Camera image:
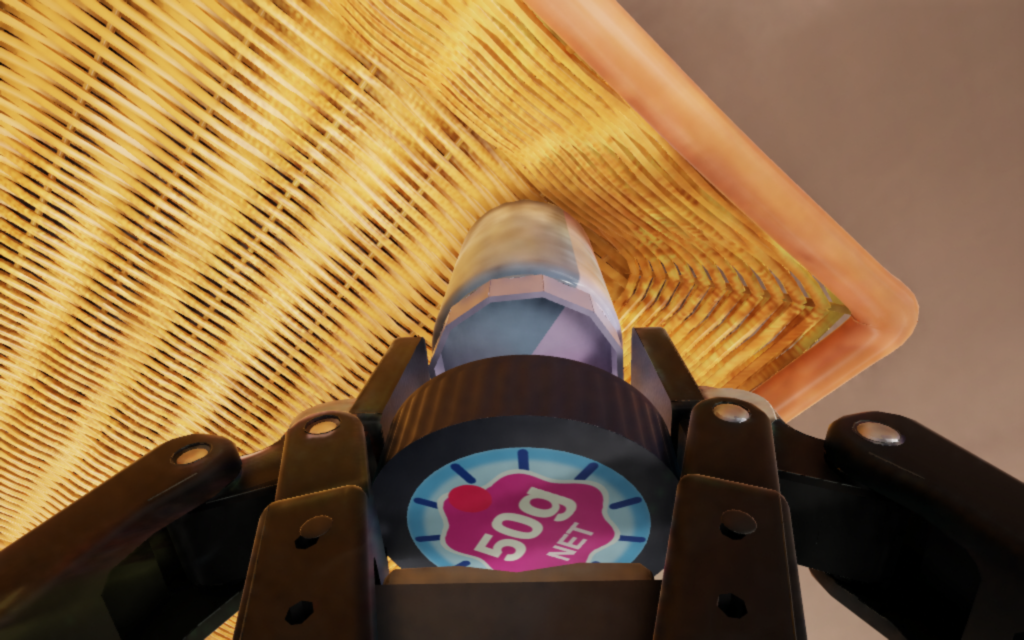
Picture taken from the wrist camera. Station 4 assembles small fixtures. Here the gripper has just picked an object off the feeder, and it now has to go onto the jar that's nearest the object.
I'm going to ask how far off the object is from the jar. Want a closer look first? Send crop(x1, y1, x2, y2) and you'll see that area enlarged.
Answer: crop(340, 200, 780, 640)
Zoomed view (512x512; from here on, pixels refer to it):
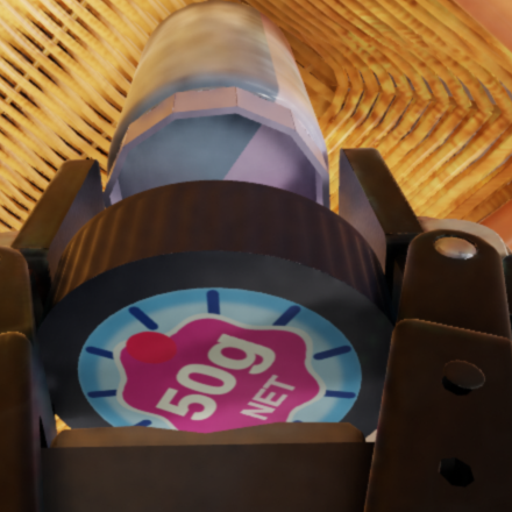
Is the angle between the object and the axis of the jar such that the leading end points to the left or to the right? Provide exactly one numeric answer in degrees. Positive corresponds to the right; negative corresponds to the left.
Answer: 1
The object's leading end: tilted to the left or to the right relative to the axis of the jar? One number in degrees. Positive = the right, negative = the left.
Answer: 1
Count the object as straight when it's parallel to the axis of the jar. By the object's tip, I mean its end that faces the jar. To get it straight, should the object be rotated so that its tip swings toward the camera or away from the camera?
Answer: Away from the camera
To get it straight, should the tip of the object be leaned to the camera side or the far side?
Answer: Lean it 7° to the far side.
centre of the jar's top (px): x=217, y=211
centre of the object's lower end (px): x=218, y=306
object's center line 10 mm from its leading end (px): x=217, y=361
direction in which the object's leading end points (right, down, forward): [0.04, -0.56, 0.82]
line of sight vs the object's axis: 50 degrees
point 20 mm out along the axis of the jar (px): x=217, y=277
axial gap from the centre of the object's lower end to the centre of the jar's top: 27 mm
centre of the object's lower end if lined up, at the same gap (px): x=217, y=306
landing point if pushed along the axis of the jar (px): x=218, y=211
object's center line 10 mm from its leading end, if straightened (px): x=218, y=355
